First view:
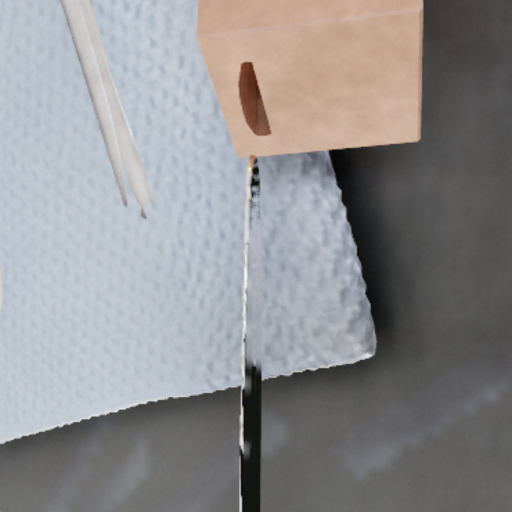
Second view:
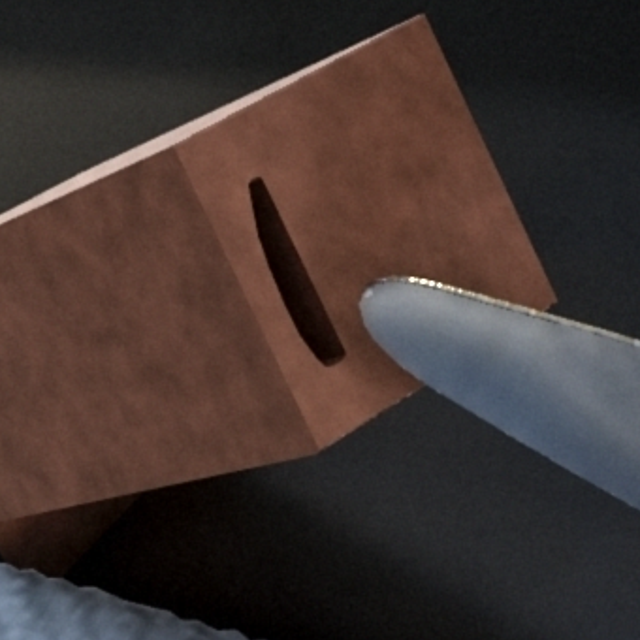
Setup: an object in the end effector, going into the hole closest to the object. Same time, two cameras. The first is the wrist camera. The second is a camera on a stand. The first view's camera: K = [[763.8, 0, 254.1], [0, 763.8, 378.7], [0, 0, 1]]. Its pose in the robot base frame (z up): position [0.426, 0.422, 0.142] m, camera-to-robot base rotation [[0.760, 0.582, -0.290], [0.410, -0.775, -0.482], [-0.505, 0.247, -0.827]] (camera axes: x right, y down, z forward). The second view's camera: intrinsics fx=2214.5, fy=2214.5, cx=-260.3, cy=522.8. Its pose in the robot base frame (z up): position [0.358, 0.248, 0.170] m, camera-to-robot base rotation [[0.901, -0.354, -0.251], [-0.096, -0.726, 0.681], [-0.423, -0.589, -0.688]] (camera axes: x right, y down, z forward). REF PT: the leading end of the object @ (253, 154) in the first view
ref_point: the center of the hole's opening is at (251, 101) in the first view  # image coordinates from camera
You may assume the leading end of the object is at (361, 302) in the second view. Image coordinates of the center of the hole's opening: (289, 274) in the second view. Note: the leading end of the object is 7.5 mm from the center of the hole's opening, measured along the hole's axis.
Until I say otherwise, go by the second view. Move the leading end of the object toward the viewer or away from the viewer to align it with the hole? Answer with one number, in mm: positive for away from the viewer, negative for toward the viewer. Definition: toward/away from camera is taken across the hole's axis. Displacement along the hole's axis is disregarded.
-0.4

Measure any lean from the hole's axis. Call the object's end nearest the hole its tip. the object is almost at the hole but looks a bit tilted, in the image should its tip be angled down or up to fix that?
its tip should be angled down.
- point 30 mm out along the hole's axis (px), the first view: (246, 260)
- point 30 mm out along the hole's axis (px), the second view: (529, 194)
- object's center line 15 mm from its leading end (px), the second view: (490, 362)
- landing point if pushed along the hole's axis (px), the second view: (307, 318)
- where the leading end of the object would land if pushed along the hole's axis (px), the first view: (254, 118)

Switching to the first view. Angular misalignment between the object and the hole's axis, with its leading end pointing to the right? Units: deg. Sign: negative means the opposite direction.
-1

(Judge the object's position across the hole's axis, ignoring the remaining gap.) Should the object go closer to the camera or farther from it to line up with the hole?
Closer

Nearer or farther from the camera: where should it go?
nearer
